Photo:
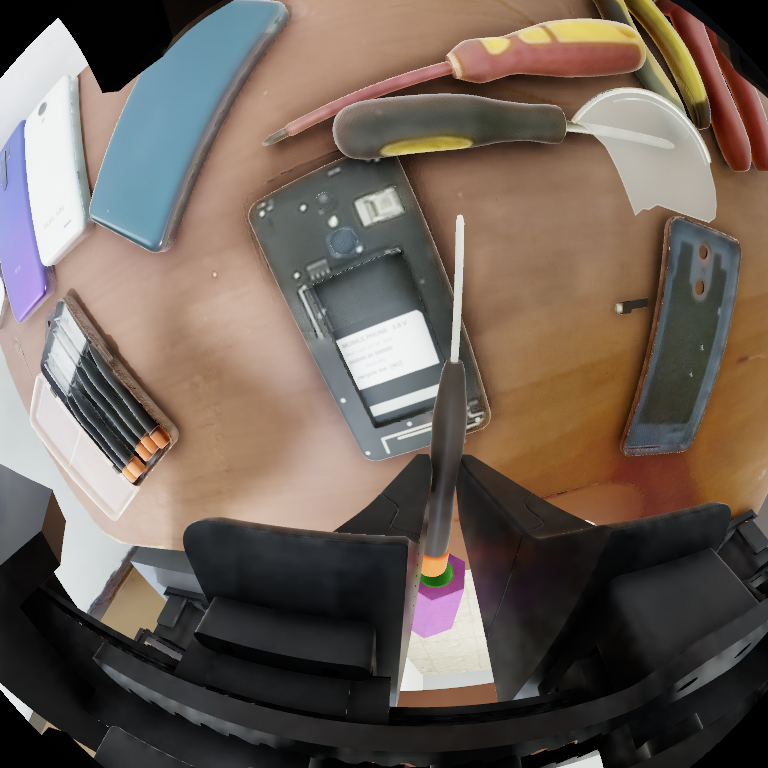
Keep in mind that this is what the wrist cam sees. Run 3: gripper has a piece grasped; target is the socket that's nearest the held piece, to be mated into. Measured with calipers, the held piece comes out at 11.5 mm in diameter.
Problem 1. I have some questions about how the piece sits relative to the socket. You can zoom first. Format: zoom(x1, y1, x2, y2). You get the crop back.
zoom(360, 500, 470, 610)
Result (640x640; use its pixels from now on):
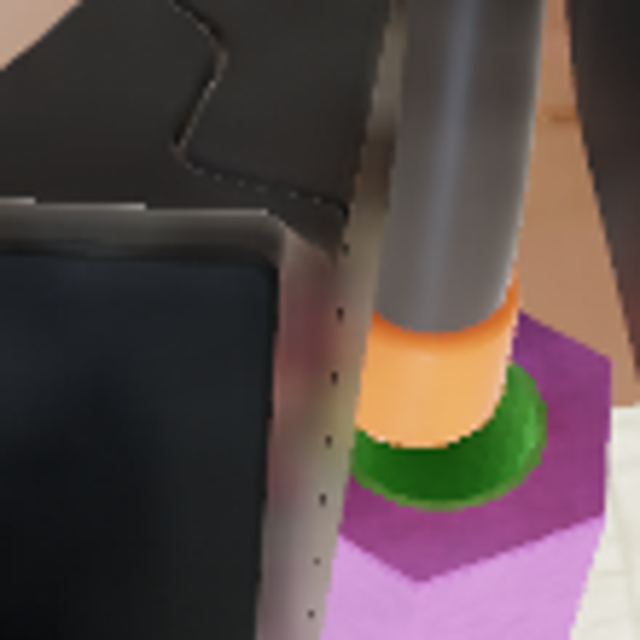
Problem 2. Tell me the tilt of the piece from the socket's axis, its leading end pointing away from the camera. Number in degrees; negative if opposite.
-2
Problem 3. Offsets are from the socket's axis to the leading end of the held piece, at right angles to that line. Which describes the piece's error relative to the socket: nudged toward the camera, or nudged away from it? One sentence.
It's nudged toward the camera.
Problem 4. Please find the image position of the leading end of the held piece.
(415, 389)
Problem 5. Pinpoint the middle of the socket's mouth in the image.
(438, 421)
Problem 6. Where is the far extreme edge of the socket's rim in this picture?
(449, 345)
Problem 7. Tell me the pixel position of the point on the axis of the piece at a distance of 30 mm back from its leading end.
(458, 87)
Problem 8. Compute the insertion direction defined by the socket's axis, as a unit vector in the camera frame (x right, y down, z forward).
[0.01, 0.92, 0.40]
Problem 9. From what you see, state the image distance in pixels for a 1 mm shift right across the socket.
14.0
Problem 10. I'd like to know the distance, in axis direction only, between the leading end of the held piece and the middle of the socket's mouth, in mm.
7 mm
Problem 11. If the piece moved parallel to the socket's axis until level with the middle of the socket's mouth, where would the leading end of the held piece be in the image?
(407, 442)
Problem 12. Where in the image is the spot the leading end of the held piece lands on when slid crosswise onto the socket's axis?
(447, 367)
